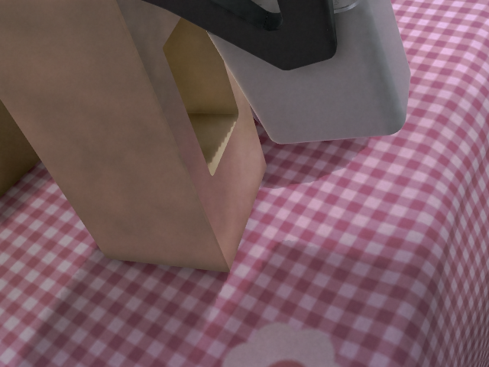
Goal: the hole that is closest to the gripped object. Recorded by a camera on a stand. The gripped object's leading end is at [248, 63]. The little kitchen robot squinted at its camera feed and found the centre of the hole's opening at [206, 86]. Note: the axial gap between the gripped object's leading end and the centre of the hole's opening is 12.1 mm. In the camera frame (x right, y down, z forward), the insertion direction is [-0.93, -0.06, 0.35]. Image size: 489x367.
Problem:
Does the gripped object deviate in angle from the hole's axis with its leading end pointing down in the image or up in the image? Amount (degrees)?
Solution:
down, 7 degrees
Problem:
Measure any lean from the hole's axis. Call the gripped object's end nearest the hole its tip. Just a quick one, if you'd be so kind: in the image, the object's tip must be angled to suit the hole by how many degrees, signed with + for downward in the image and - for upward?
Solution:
-7°
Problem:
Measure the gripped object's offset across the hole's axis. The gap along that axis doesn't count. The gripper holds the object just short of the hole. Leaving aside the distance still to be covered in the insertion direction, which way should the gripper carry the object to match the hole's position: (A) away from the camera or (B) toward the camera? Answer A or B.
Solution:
B
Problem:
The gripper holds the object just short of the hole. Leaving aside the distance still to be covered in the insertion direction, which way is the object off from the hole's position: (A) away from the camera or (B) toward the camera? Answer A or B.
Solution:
A
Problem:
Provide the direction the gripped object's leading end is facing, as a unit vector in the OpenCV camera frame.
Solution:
[-0.89, 0.04, 0.46]
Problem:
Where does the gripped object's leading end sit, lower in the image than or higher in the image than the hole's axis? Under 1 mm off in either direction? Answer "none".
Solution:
higher
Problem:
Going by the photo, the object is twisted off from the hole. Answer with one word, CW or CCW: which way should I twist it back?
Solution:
CW
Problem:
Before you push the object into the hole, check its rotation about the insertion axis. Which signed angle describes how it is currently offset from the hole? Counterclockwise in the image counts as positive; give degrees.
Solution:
+8°
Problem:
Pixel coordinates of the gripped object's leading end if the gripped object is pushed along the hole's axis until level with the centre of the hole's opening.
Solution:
[209, 64]
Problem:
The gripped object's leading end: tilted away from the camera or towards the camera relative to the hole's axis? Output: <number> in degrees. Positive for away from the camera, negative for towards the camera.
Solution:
+6
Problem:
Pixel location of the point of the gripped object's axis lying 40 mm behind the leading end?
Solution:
[390, 41]
